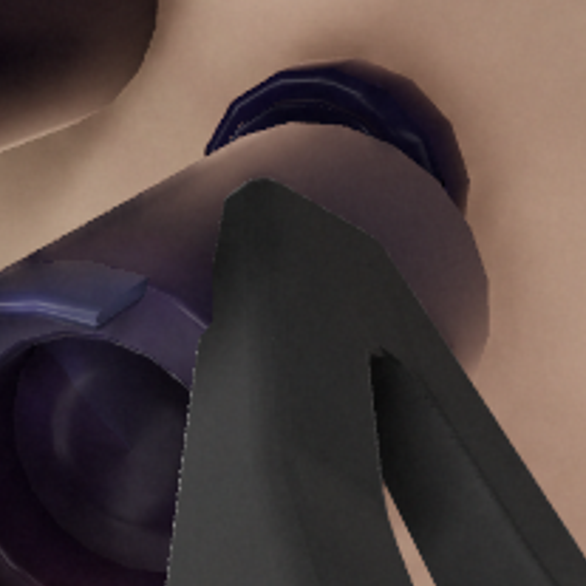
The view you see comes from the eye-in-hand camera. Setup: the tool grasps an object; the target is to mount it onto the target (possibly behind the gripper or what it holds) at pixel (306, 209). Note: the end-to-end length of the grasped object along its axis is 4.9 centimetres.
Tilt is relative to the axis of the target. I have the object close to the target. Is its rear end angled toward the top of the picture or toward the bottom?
Bottom
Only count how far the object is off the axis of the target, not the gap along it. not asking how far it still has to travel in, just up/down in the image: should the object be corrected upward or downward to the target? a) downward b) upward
b
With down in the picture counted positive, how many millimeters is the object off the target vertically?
4.6 mm
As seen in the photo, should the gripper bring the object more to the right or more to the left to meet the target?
It should bring it more to the left.
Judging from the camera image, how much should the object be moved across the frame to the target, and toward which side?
5.9 mm toward the left
